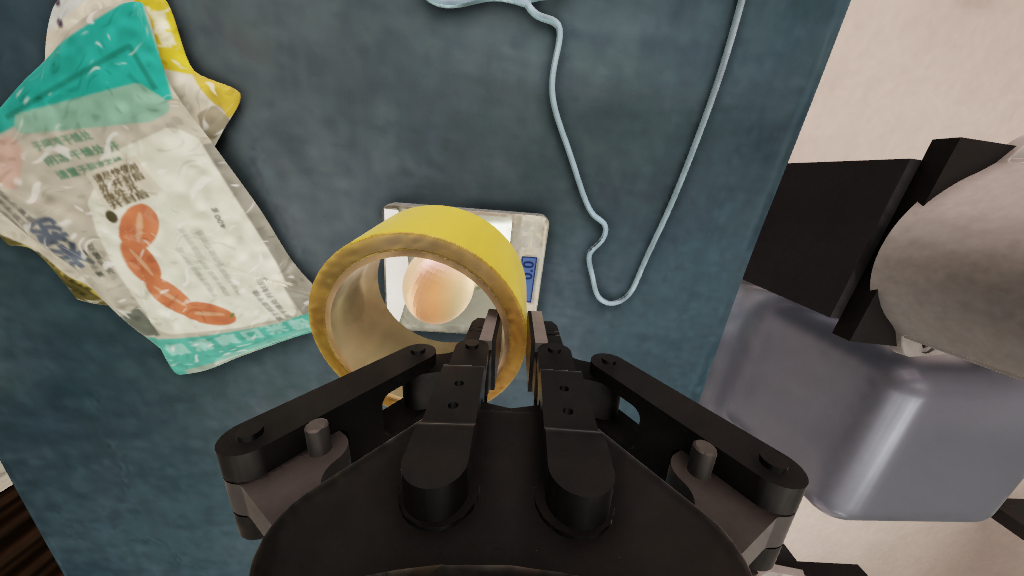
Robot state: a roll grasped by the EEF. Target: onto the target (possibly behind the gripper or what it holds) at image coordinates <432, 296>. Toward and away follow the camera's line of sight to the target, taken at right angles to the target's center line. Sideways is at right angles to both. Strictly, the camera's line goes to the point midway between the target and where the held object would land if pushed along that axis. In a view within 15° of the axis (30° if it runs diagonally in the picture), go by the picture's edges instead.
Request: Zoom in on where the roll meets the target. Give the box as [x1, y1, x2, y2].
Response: [310, 150, 590, 430]
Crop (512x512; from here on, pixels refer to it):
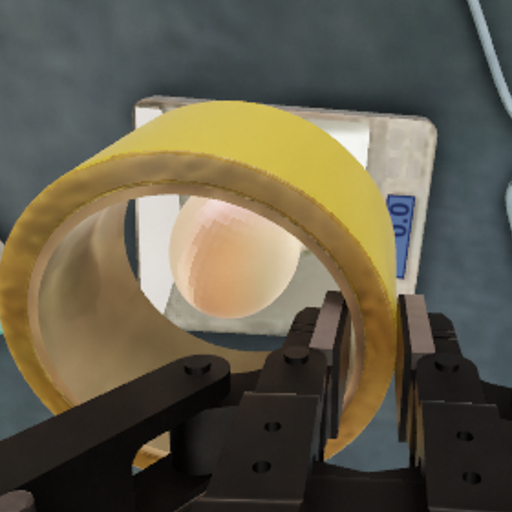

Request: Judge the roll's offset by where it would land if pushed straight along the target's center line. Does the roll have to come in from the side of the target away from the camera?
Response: No

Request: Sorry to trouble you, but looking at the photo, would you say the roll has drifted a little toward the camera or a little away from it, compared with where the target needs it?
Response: toward

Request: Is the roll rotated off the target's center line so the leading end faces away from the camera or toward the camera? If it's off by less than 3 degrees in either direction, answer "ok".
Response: toward
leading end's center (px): [244, 253]
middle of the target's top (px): [224, 267]
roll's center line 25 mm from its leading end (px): [225, 290]
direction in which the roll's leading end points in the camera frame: [0.04, -0.44, 0.90]
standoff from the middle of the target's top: 8.2 mm
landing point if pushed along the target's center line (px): [248, 245]
